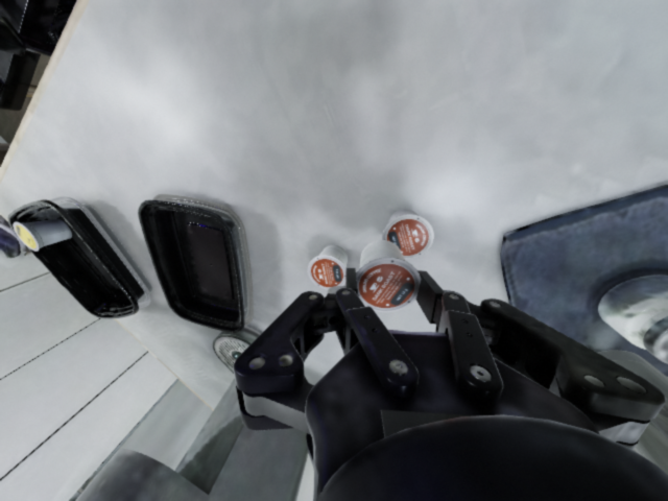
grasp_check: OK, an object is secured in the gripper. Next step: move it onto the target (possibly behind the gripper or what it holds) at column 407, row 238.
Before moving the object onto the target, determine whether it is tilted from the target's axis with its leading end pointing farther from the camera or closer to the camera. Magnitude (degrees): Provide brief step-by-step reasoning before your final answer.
If it were straight, the object would be seen about 28° from end-on
It's seen about 30° from end-on
Its back end leans 30 - 28 = 2° farther from the camera, so its leading end points closer to the camera
=> closer, 2°
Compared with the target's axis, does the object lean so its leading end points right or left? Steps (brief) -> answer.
Leading end at (380, 257)
30 mm back along its center line: (384, 275)
If it were straight, that would be at (380, 274)
The difference has a component of 4.0 px right
At about 1.27 px/mm, that's 4.0 / 1.27 = 3.1 mm
Its back end leans asin(3.1 / 30) = 6° that way, so its leading end points left
=> left
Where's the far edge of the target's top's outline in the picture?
(408, 257)
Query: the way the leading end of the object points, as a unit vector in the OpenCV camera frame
[0.10, -0.46, 0.88]
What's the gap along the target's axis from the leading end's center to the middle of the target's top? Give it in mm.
Hard to tell from this far: roughly 12 to 36 mm. A closer look would help.
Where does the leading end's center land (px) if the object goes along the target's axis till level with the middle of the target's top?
(381, 243)
